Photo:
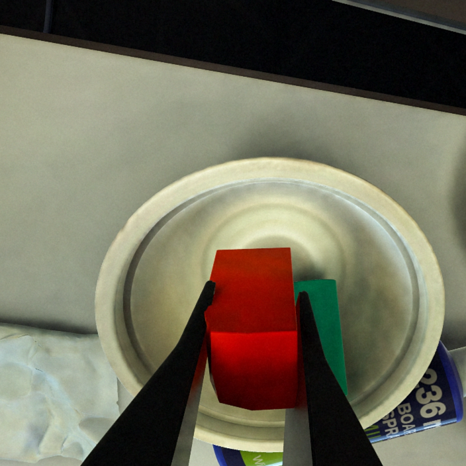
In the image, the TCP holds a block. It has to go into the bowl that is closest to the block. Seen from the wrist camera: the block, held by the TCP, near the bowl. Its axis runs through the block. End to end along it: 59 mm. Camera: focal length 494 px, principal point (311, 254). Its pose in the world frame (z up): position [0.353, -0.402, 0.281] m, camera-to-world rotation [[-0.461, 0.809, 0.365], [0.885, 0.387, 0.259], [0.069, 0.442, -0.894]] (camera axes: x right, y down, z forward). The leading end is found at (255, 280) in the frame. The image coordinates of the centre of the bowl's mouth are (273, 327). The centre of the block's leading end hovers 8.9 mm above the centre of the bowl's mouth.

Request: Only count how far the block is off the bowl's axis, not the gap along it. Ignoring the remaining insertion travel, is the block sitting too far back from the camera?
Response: No.
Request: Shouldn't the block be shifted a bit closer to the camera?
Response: No
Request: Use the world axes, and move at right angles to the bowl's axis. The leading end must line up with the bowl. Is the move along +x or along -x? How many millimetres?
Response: +x, 23.2 mm
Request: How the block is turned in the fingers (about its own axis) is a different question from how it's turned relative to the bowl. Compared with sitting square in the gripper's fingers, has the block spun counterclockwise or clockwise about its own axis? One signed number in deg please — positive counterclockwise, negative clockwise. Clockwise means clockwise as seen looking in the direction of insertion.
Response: 9.9
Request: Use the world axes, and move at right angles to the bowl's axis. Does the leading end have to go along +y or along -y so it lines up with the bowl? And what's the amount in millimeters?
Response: +y, 19.3 mm
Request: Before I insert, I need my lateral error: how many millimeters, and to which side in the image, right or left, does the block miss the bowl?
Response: 8.4 mm, left
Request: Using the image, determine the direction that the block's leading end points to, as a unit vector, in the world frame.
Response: [0.02, 0.00, -1.00]
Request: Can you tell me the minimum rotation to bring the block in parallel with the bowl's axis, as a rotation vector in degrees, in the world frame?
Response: [0, 1, 0]
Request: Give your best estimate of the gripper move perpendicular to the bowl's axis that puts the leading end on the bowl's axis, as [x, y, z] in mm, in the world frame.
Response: [23.2, 19.3, 0.0]
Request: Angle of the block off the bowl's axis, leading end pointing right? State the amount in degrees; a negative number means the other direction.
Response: -0.3
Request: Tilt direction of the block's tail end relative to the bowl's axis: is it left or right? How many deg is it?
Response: right, 0.3 deg
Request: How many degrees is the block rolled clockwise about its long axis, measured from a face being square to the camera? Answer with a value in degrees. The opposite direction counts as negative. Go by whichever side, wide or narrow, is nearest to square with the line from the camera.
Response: -6.0
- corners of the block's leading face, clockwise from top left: (216, 249), (290, 246), (292, 309), (222, 312)
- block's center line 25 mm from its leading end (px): (253, 313)
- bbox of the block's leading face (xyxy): [216, 246, 292, 312]
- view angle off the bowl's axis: 34.7 deg
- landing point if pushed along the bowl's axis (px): (256, 270)
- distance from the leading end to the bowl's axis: 30.2 mm
